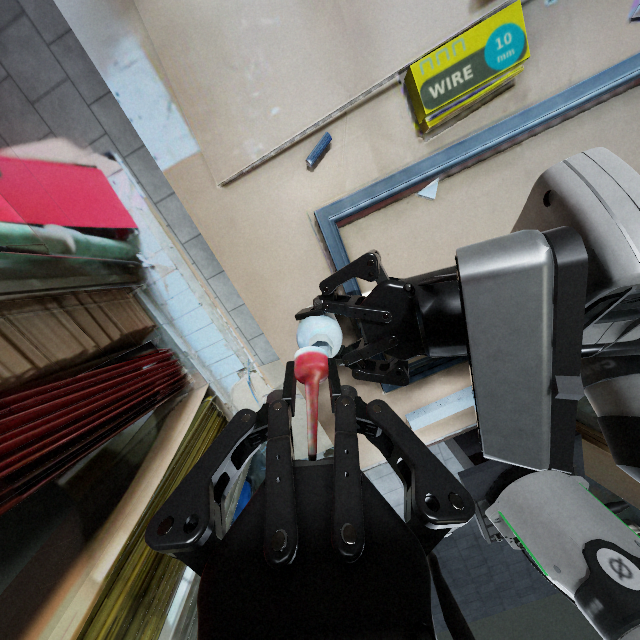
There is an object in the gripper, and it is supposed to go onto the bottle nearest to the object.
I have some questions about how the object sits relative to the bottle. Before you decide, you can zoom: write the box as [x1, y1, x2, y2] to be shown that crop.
[250, 290, 420, 460]
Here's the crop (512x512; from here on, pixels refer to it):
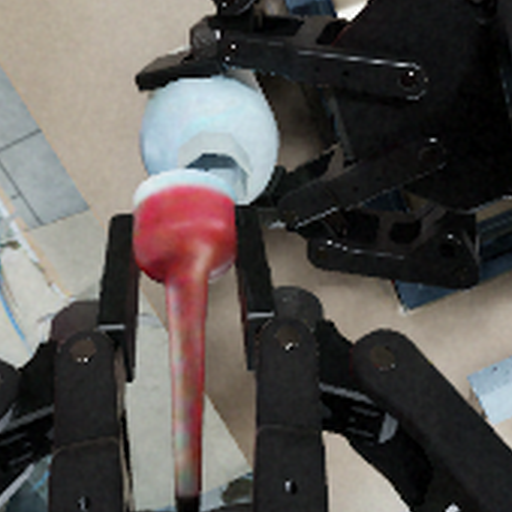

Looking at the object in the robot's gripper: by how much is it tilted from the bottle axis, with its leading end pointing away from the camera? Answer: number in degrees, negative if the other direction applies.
-22
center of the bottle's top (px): (213, 185)
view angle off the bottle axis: 27°
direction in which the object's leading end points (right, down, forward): [-0.05, -0.64, 0.77]
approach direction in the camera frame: [-0.04, -0.29, 0.95]
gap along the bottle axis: 10.8 mm
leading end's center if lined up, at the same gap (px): (215, 201)
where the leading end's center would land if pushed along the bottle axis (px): (185, 187)
